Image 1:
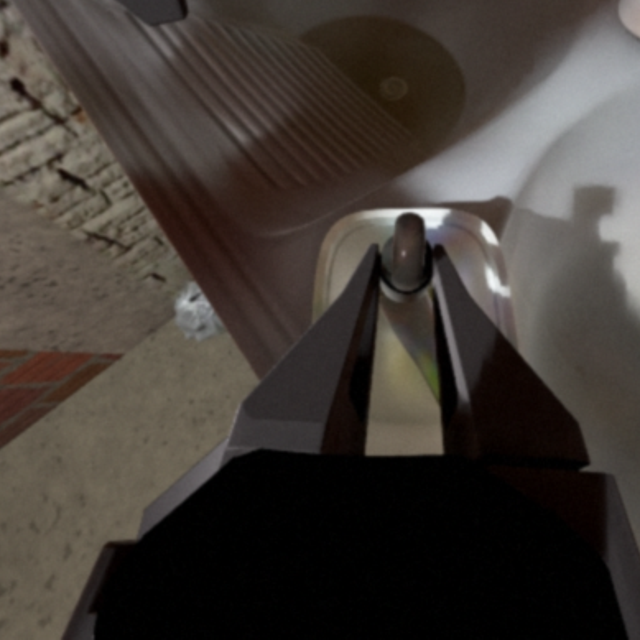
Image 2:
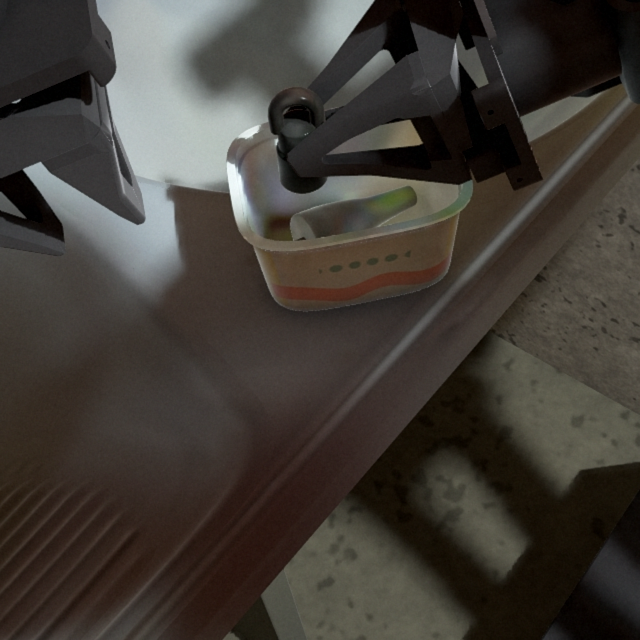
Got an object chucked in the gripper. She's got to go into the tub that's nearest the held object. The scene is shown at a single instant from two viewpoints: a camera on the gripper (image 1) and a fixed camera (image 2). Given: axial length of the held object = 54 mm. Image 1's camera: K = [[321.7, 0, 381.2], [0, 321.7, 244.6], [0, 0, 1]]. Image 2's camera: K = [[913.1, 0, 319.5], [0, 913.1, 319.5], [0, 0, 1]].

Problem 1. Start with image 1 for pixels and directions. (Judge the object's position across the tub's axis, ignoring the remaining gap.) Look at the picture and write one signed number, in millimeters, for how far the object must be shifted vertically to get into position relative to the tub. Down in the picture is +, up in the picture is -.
+21.2 mm
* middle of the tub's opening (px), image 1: (412, 325)
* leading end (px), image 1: (404, 277)
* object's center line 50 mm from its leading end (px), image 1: (409, 240)
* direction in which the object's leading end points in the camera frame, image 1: [0.04, 0.33, 0.94]
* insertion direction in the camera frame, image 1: [0.04, 0.35, 0.94]
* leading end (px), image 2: (303, 177)
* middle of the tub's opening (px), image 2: (346, 168)
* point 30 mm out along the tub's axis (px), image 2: (341, 122)
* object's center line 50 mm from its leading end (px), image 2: (294, 96)
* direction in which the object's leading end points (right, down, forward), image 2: [0.07, 0.58, 0.81]
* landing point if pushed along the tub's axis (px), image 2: (304, 180)
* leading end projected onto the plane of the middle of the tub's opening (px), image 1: (404, 279)
